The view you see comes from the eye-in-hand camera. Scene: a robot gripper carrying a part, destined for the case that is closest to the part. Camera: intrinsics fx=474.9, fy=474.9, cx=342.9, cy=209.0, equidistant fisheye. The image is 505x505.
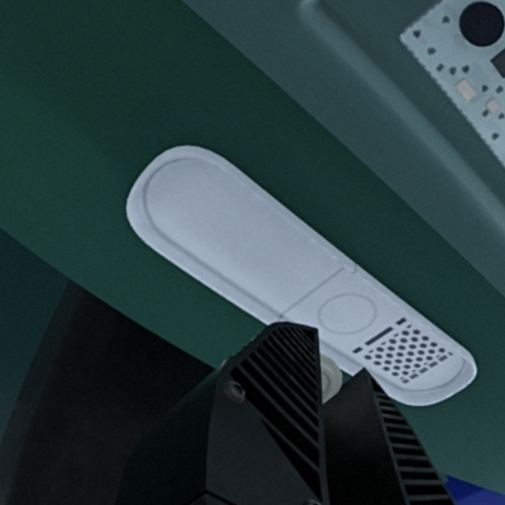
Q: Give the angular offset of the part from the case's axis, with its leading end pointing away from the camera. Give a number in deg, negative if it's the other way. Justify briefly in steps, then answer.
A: If it were straight, the part would be seen about 54° from end-on
It's seen about 40° from end-on
Its rear end leans 54 - 40 = 14° towards the camera, so its leading end points away from the camera
Answer: 14
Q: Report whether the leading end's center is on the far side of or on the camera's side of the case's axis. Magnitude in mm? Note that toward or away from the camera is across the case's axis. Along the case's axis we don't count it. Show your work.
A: Leading end at (306, 379), case at (332, 315)
Gap along the axis ≈ 35.8 mm
Pushed straight in, it lands at (302, 286)
Its miss has a component of 30.7 px towards the camera
Scale that way ≈ 2.2 px/mm
Offset = 30.7 / 2.2 = 14.0 mm
Answer: Camera's side, 14.0 mm
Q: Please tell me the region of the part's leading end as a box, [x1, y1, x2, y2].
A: [270, 351, 341, 404]
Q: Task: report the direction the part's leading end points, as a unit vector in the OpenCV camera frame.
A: [-0.12, -0.33, 0.94]
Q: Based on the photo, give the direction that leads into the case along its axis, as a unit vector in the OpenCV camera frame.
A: [-0.09, -0.55, 0.83]
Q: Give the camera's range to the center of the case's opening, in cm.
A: 15.9 cm
